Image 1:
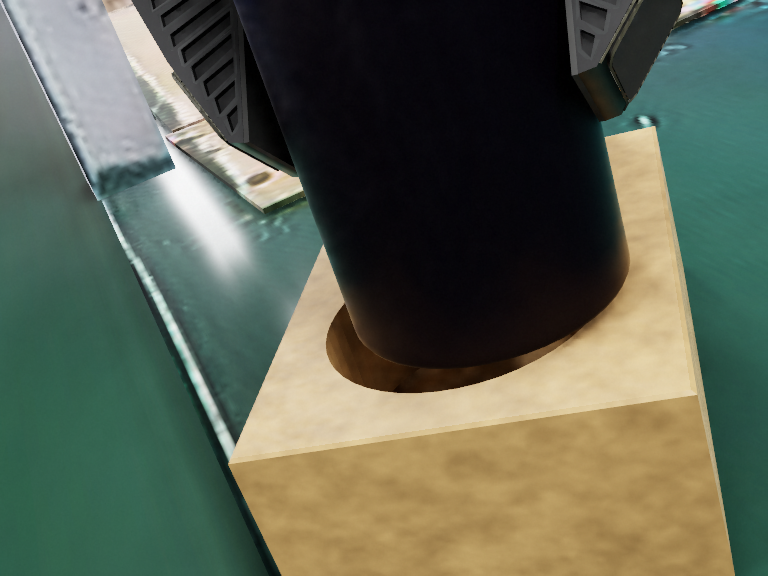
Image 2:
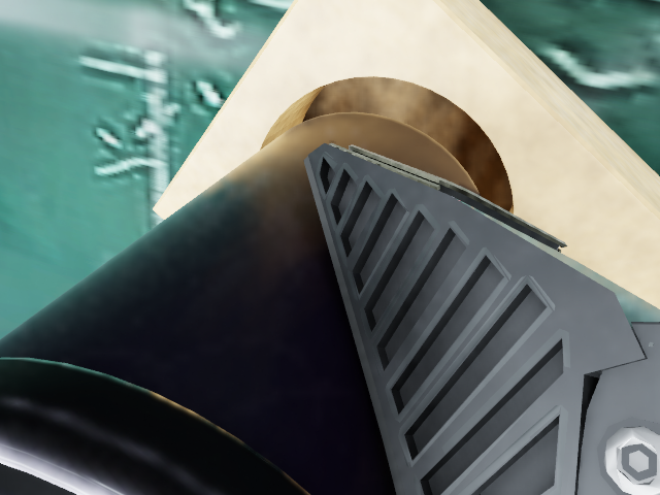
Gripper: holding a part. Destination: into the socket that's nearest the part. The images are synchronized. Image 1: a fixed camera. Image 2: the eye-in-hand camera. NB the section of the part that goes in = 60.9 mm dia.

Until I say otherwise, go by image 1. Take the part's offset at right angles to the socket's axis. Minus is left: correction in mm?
-6.5 mm

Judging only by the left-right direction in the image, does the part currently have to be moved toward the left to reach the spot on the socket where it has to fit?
Yes
